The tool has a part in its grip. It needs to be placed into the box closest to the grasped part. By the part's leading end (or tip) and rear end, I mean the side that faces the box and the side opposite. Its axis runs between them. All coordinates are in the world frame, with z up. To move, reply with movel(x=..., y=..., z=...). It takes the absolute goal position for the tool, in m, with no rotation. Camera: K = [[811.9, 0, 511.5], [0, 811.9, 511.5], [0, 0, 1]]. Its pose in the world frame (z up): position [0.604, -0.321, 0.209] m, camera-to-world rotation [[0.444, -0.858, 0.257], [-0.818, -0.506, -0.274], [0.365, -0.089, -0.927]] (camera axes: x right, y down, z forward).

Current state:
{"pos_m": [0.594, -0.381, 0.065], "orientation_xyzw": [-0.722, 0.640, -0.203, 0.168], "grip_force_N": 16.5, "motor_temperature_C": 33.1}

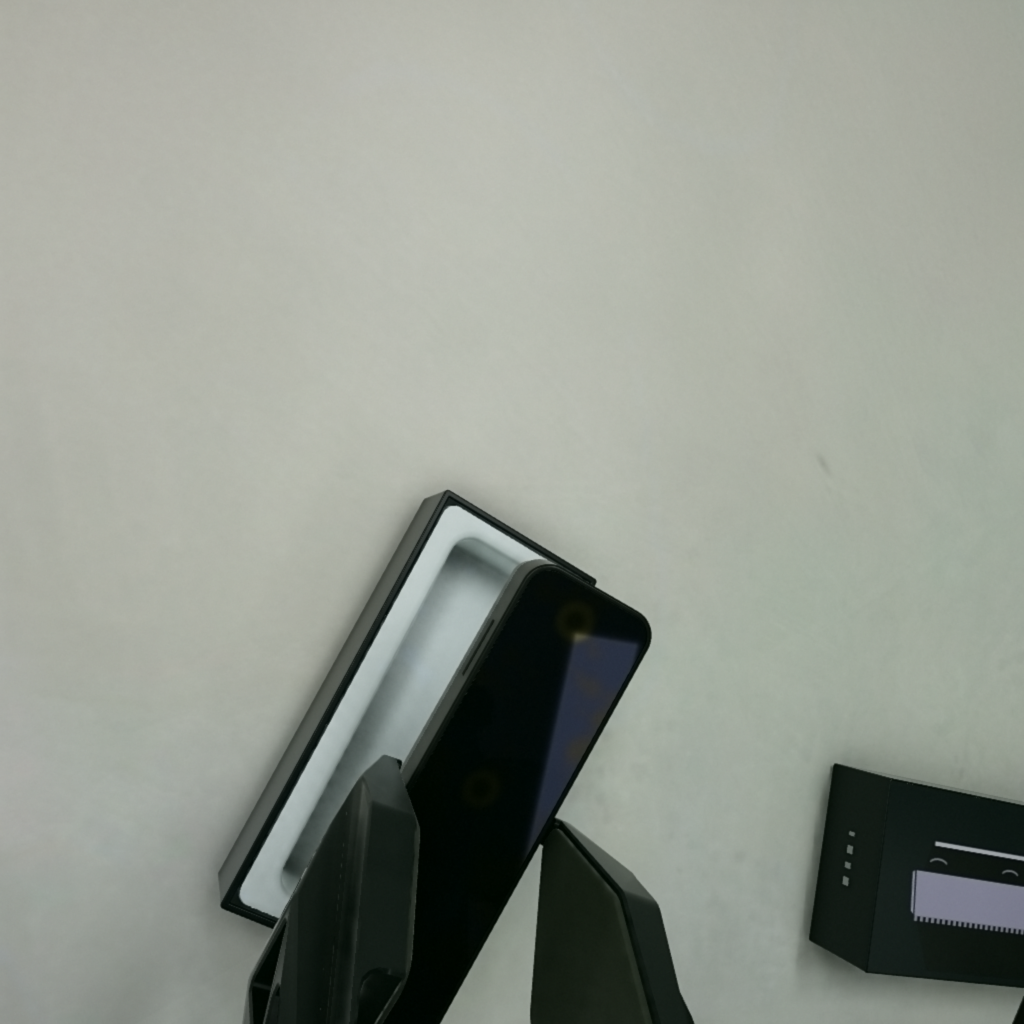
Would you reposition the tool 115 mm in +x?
movel(x=0.709, y=-0.381, z=0.065)
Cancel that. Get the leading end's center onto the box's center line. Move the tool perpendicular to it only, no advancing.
movel(x=0.598, y=-0.381, z=0.065)
